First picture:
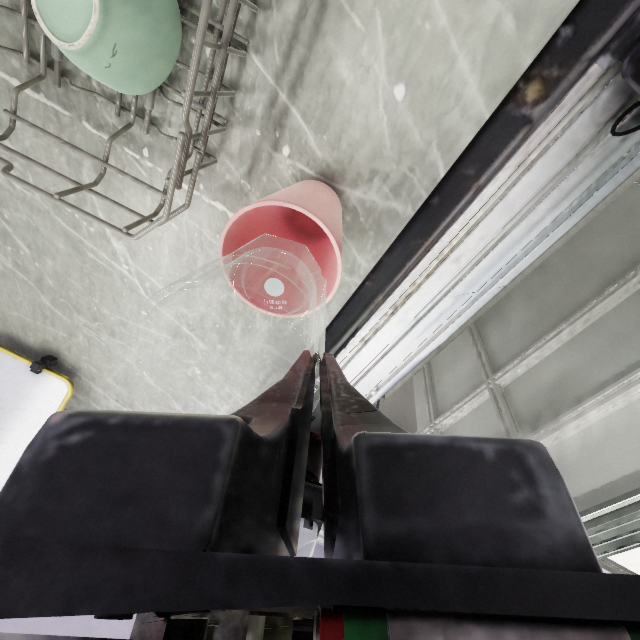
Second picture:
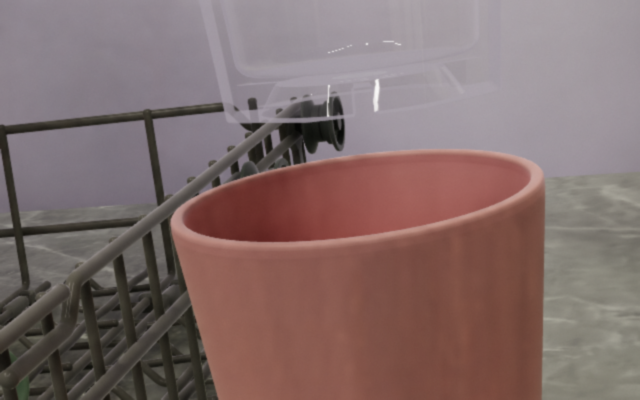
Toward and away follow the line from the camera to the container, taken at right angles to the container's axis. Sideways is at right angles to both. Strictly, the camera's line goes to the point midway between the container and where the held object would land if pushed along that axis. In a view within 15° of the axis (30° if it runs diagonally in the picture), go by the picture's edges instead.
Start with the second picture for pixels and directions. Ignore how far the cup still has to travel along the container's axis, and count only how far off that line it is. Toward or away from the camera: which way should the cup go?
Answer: Away from the camera

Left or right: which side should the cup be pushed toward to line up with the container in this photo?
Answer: left

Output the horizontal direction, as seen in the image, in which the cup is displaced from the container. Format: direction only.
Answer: right

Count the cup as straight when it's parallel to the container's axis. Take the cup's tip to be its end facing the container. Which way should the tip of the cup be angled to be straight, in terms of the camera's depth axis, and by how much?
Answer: Away from the camera, 4°
